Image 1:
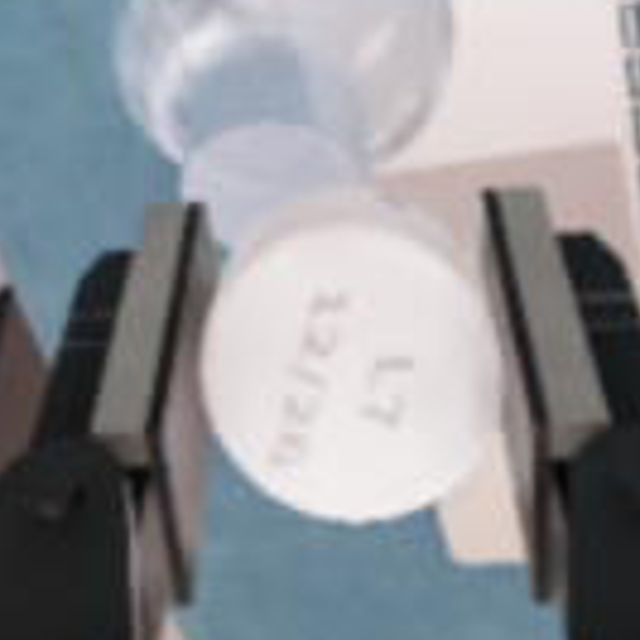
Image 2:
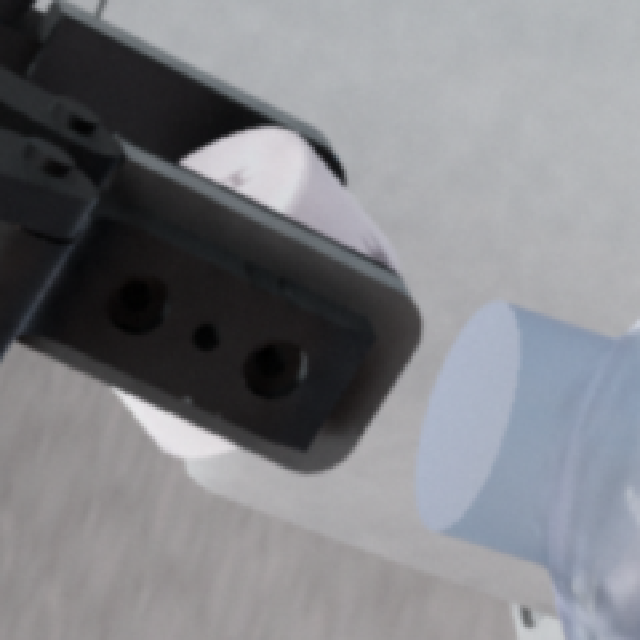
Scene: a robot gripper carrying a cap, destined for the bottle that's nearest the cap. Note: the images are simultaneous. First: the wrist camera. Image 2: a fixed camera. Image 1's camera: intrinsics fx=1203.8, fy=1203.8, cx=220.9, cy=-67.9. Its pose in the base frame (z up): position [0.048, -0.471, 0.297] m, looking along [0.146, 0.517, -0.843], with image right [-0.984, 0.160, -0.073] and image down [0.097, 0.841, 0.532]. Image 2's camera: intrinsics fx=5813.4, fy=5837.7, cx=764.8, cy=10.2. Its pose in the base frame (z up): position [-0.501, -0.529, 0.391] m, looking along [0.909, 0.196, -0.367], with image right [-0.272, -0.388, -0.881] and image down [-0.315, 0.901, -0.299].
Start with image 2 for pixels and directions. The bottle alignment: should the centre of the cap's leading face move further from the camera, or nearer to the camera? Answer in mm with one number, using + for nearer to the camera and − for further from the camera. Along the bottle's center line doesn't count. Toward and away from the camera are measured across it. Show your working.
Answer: Image 2: leading end at (277, 346), bottle at (466, 414)
Image 1: leading end at (350, 321), bottle at (272, 192)
Let g be the gap along the axis, d the offset away from image 2's camera, and s the offset downward in image 2
s ≈ -1.0 mm
In image 2 it looks 21.2 mm out along the axis: 0.94 g + 0.34 d = 21.2
In image 1 it looks 10.0 mm across the axis (right is positive): -0.89 d + 0.46 s = 10.0
Solving: g = 26.8 mm, d = -11.8 mm
Final answer: -11.8

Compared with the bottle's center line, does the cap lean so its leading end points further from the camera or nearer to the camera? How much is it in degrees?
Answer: 11 deg further

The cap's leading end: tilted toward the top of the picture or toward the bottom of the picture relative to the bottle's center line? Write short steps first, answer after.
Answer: Leading end at (277, 346)
10 mm back along its center line: (220, 280)
If it were straight, that would be at (190, 319)
The difference has a component of 46.2 px toward the top of the picture
At about 9.62 px/mm, that's 46.2 / 9.62 = 4.8 mm
Its rear end leans asin(4.8 / 10) = 29° that way, so its leading end points toward the bottom of the picture
Final answer: down
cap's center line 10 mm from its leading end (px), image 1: (349, 352)
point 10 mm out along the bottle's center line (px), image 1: (269, 246)
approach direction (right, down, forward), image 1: [0.07, -0.53, 0.84]
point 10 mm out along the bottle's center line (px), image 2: (383, 389)
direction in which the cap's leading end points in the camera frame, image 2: [0.55, 0.71, 0.43]
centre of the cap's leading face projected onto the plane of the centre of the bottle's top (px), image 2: (505, 416)
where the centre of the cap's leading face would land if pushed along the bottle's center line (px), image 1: (347, 163)

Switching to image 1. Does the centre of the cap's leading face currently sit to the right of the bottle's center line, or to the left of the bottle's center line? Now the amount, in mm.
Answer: 10.2 mm right

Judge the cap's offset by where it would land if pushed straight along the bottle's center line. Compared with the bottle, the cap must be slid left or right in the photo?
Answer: Left
